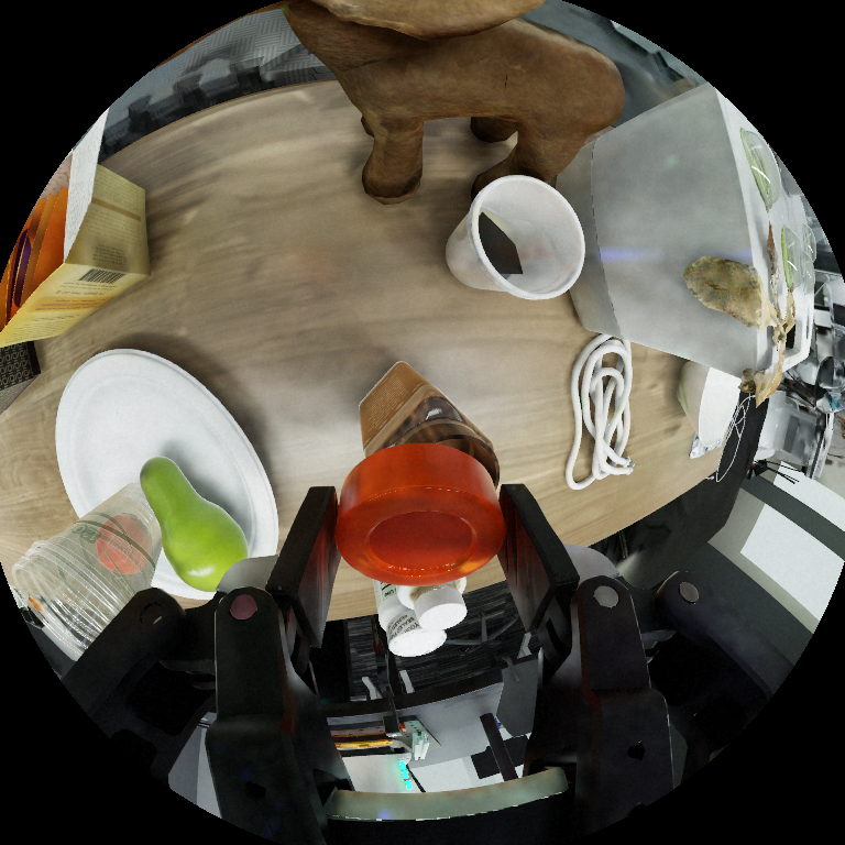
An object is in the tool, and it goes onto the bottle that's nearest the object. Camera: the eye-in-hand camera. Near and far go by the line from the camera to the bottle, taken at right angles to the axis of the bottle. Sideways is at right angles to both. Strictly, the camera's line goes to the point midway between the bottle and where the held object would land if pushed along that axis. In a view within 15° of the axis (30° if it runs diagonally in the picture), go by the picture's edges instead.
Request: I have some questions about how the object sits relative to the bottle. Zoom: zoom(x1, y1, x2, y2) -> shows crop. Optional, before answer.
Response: zoom(190, 350, 510, 670)
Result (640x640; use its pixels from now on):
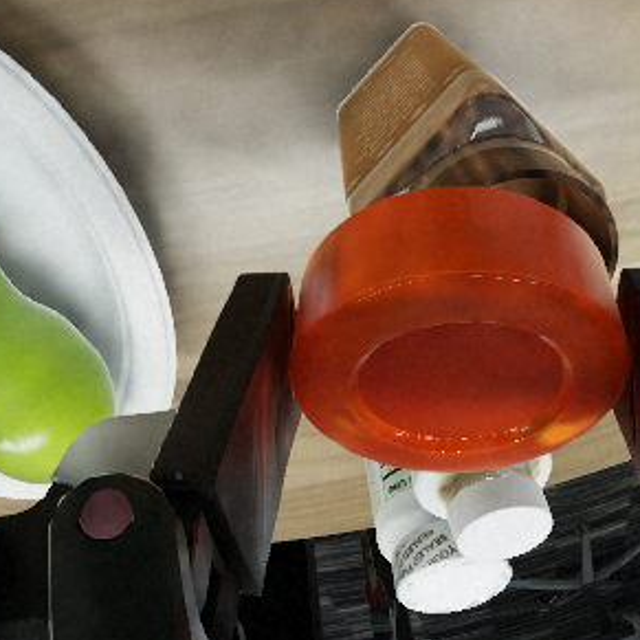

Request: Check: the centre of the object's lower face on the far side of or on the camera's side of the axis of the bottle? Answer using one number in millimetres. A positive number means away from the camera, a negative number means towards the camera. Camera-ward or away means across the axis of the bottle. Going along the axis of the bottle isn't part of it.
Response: -9.2

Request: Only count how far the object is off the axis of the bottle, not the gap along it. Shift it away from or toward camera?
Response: Away

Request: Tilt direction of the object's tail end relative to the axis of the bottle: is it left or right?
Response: left

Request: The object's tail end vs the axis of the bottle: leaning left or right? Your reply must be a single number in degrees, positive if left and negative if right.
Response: +13

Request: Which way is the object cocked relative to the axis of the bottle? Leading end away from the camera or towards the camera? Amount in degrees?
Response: towards, 7°

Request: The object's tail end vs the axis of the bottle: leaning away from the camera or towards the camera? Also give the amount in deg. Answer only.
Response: away, 7°
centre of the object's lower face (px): (456, 310)
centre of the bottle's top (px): (520, 270)
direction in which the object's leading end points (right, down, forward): [-0.06, -0.52, 0.85]
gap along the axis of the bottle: 14.3 mm
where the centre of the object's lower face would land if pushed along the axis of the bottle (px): (437, 261)
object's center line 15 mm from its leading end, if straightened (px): (482, 378)
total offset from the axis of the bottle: 14.9 mm
